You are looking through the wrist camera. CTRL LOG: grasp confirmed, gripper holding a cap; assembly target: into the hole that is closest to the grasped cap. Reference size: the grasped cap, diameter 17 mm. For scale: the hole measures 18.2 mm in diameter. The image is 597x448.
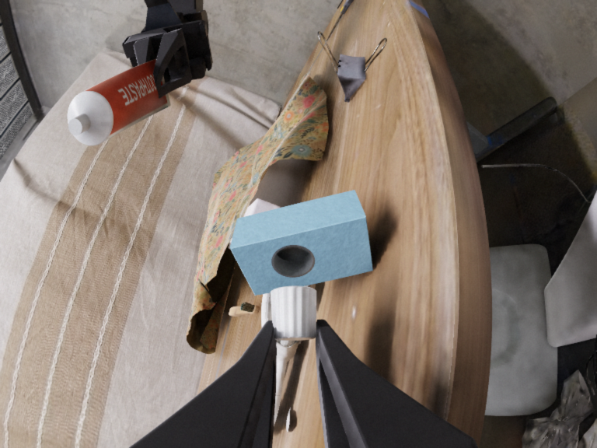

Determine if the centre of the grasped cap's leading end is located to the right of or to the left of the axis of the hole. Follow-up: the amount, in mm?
0.3 mm left
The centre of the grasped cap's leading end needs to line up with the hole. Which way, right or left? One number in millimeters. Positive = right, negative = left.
0.3
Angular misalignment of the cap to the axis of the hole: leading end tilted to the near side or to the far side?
near side
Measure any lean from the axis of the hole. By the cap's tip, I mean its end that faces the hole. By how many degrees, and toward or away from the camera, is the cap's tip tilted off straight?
29 degrees, toward the camera.
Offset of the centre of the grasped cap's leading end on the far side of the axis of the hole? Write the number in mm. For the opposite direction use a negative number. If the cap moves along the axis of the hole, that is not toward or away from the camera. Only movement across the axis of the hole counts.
-9.7
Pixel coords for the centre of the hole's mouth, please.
x=293, y=262
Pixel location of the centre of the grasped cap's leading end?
x=293, y=291
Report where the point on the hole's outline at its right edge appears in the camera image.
x=312, y=261
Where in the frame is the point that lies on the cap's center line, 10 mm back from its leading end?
x=294, y=317
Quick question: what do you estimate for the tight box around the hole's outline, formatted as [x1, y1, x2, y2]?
[273, 246, 312, 276]
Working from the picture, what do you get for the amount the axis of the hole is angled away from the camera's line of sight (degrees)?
42
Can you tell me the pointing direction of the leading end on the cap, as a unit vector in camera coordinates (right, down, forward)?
[-0.03, -0.89, 0.45]
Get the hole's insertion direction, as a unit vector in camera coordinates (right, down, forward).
[-0.04, -0.56, 0.83]
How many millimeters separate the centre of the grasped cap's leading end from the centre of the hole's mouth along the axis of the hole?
27.4 mm
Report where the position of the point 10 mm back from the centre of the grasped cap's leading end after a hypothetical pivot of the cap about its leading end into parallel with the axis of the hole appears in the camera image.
x=294, y=312
